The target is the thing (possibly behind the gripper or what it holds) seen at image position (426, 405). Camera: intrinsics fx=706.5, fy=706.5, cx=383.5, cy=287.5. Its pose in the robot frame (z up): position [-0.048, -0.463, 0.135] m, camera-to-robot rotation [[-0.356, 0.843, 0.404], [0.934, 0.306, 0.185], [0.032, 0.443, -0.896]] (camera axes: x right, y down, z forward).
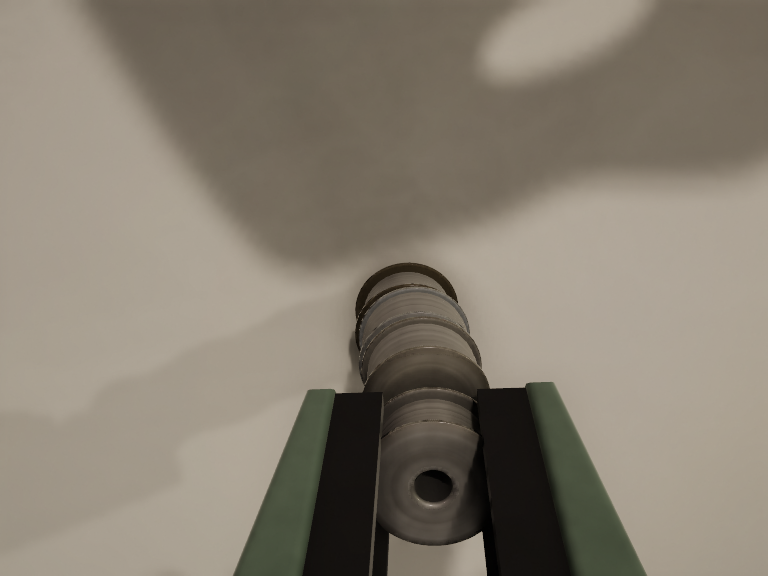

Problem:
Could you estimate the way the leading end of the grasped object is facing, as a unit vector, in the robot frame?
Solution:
[0.08, 0.12, -0.99]

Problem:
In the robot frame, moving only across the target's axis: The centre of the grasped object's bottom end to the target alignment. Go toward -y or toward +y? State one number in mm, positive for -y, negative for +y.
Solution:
1.8

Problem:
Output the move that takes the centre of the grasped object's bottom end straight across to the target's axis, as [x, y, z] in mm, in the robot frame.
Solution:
[-3.4, -1.8, 0.0]

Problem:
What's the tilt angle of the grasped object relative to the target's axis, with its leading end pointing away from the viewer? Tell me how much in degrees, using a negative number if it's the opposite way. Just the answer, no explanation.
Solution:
7

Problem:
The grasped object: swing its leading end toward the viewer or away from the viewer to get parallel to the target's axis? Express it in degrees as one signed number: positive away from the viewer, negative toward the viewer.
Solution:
-7

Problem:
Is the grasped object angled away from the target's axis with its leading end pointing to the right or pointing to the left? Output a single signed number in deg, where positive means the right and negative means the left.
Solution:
4

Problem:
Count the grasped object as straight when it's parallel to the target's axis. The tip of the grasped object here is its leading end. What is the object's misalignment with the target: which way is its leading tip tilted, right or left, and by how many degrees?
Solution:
Right, 4 degrees

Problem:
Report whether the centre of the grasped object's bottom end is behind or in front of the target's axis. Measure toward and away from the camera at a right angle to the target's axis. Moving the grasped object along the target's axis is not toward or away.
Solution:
Behind

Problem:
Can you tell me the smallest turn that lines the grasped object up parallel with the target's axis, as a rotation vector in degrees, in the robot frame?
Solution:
[-7, 4, 0]

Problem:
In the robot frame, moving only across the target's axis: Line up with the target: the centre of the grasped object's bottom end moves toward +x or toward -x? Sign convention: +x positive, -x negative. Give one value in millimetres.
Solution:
-3.4

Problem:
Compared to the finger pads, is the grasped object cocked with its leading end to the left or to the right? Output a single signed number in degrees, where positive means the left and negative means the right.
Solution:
0

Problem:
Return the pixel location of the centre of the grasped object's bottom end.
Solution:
(432,444)

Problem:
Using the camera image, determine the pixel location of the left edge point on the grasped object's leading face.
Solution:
(366,451)

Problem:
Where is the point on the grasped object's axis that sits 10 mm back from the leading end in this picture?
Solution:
(433,481)

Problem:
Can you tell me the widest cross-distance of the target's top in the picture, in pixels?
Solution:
130 px

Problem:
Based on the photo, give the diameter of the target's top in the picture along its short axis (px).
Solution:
107 px

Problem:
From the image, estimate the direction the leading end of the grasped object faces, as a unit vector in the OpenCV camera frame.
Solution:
[0.05, -0.34, 0.94]

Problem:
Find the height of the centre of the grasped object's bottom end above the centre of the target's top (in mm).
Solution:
5.7 mm

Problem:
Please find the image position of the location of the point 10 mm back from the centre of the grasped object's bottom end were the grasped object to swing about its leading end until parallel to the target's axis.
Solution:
(438,487)
